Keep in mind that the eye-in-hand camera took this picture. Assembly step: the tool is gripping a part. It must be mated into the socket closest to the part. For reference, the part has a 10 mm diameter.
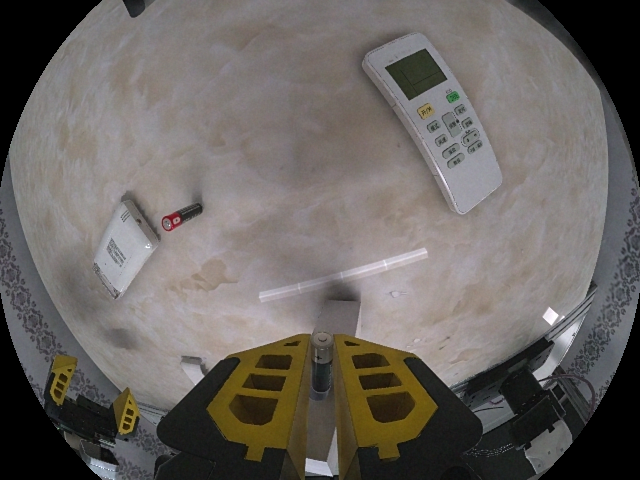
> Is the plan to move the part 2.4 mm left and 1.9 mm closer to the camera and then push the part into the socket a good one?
No. Swing the part's tail end 5.2° left and 5.9° farther from the camera, pivoting on its leading end. Then make that move, and push it straight in.
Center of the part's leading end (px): [321, 386]
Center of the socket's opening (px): [317, 392]
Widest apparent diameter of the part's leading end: 19 px
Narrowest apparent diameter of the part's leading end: 16 px
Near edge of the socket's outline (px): [319, 400]
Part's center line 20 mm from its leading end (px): [321, 368]
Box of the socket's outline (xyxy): [308, 384, 327, 400]
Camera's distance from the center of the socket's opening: 12.9 cm
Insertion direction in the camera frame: [0.10, 0.93, 0.35]
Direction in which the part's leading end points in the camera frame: [-0.01, 0.90, 0.43]
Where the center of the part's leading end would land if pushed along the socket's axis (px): [321, 388]
